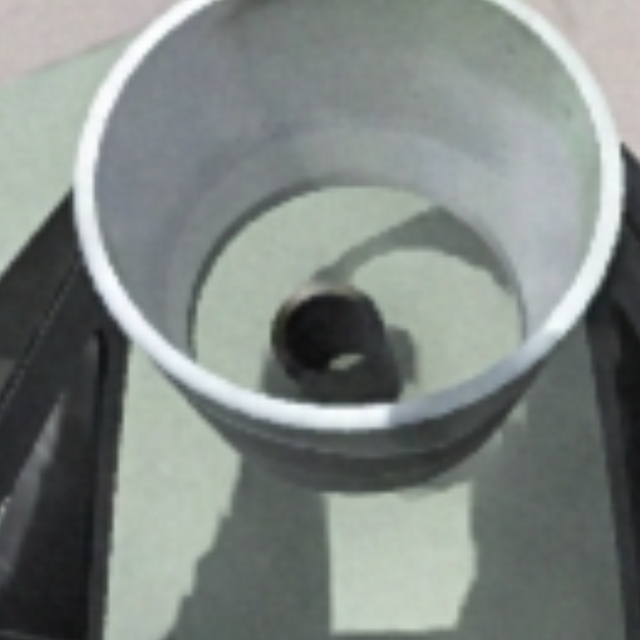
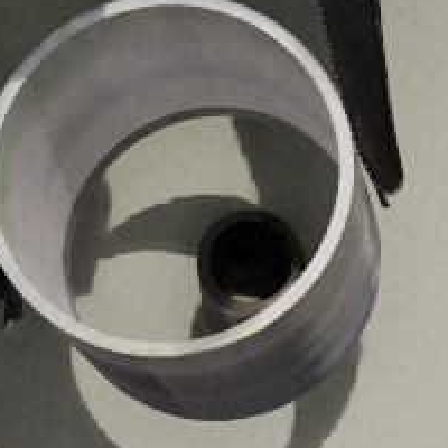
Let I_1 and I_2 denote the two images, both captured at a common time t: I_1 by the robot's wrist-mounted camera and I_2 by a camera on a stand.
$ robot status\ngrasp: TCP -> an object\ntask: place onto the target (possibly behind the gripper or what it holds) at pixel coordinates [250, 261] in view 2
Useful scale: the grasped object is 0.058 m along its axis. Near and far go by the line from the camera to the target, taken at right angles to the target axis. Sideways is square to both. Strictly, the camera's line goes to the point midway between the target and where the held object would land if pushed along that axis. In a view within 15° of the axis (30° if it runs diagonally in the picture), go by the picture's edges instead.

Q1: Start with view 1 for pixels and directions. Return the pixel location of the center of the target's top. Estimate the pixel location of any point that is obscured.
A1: [326, 331]
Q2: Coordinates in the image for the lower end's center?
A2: [356, 327]
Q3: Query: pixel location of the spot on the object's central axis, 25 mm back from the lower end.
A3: [353, 273]
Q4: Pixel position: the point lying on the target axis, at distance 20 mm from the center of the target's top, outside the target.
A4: [304, 287]
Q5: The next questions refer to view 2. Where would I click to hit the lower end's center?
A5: [219, 261]
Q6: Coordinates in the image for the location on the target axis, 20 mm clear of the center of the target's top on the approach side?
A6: [250, 234]
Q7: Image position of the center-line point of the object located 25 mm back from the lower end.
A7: [198, 225]
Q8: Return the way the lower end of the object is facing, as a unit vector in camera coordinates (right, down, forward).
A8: [0.04, 0.19, 0.98]
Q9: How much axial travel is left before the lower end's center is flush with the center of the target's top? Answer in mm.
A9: 3.3 mm
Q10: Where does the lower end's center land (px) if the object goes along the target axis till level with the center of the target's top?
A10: [219, 265]
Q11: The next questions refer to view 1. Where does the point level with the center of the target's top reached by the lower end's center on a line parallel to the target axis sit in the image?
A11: [359, 333]
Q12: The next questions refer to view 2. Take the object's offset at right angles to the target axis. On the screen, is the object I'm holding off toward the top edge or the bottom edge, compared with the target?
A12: bottom
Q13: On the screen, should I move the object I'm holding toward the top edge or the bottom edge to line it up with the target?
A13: top
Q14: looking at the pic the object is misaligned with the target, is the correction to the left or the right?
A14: to the right
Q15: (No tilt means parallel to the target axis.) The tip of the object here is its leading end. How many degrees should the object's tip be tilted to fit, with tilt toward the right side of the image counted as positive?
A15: -6°
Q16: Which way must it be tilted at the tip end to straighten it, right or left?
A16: left
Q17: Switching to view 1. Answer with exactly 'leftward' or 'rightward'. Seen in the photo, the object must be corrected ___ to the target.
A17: leftward
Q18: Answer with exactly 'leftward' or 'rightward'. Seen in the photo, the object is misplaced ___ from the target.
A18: rightward
